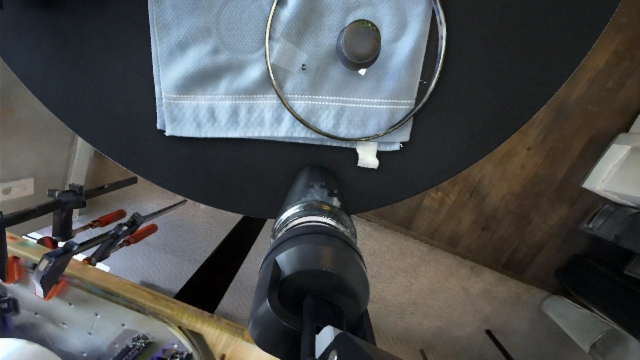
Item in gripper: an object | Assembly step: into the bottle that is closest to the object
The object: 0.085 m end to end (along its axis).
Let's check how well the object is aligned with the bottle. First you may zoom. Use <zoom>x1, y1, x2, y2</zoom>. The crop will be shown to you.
<zoom>220, 160, 380, 320</zoom>
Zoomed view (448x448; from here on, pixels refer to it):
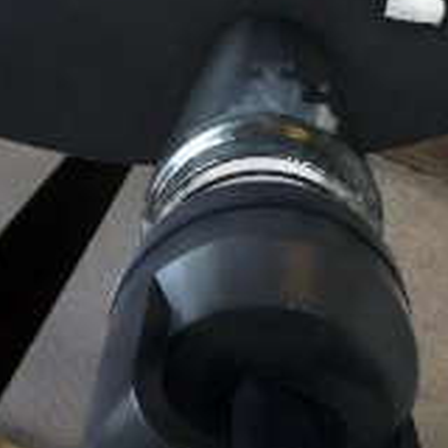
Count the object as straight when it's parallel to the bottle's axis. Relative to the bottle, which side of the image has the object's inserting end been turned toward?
Left
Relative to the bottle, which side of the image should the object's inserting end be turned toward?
Right
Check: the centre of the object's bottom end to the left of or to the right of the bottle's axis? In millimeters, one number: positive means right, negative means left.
-0.2
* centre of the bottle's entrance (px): (261, 259)
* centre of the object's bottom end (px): (259, 272)
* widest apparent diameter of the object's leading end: 223 px
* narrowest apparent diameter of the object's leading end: 199 px
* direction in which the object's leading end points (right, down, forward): [-0.04, -0.23, 0.97]
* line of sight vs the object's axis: 32°
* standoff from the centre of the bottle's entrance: 12.5 mm
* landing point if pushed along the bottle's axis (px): (260, 250)
